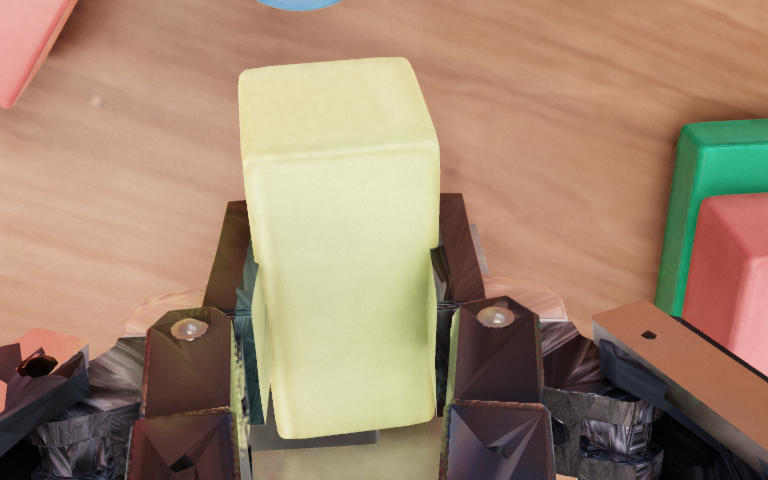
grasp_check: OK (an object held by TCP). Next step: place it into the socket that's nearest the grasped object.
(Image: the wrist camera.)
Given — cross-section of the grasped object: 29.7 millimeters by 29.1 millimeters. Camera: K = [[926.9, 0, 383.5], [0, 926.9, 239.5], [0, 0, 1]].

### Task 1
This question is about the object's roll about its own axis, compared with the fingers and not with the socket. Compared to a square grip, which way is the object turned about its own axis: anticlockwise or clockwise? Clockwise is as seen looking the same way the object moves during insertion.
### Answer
Anticlockwise

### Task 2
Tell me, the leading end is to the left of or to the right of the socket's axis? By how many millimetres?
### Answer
Right, 9.7 mm

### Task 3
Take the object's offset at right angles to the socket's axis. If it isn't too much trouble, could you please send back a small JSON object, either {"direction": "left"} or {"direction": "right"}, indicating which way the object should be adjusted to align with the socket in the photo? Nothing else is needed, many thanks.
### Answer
{"direction": "left"}

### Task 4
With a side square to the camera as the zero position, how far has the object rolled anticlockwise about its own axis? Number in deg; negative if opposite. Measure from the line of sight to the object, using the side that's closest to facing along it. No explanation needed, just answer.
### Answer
4

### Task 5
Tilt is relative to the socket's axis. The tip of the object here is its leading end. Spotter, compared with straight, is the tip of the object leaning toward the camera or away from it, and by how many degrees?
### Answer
Away from the camera, 7°

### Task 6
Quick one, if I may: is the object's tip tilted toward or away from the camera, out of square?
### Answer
Away

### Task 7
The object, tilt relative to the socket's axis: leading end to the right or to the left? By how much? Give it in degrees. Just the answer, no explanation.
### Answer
0°

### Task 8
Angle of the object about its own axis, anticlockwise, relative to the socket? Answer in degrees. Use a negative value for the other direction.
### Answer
5

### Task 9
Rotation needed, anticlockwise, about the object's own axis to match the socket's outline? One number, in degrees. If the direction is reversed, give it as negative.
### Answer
-5
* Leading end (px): (349, 377)
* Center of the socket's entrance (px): (300, 394)
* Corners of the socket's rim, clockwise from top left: (230, 350), (372, 342), (380, 443), (216, 453)
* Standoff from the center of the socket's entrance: 3.7 mm
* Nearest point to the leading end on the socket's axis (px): (299, 379)
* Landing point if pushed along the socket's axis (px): (349, 391)
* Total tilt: 7°
